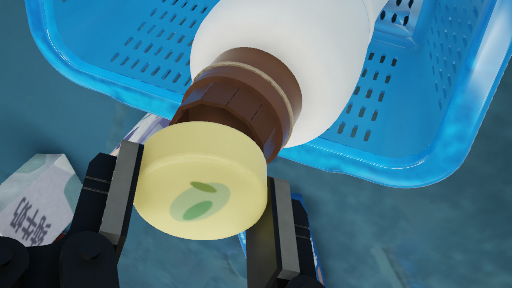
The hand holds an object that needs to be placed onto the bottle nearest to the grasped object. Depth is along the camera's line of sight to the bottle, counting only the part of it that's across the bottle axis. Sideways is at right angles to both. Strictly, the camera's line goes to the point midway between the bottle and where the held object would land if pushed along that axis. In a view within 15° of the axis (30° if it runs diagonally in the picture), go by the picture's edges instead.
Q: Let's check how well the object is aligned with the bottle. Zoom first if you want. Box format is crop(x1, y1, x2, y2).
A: crop(90, 60, 300, 270)
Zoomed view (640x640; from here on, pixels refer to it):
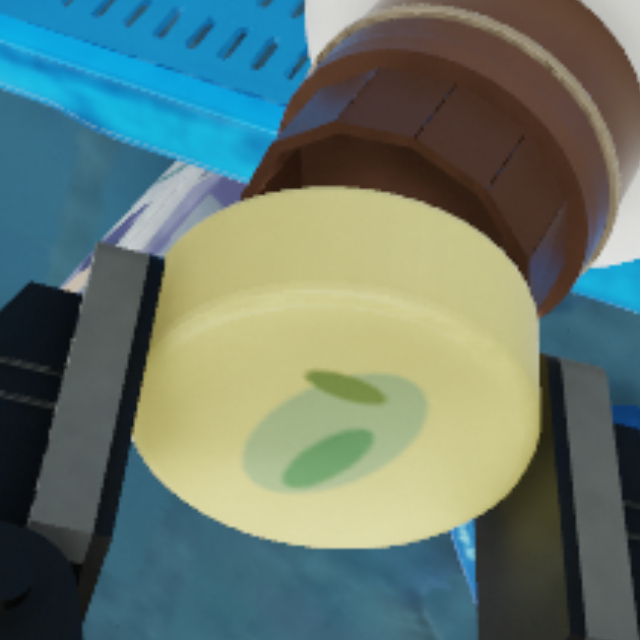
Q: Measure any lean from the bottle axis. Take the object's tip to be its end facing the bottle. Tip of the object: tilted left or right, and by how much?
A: Left by 22°
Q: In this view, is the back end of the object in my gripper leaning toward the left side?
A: No
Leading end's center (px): (343, 321)
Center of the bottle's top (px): (383, 260)
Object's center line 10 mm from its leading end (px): (337, 396)
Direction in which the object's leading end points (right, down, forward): [0.00, -0.71, 0.70]
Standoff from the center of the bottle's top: 10.9 mm
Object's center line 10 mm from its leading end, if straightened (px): (300, 382)
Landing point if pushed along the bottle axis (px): (387, 261)
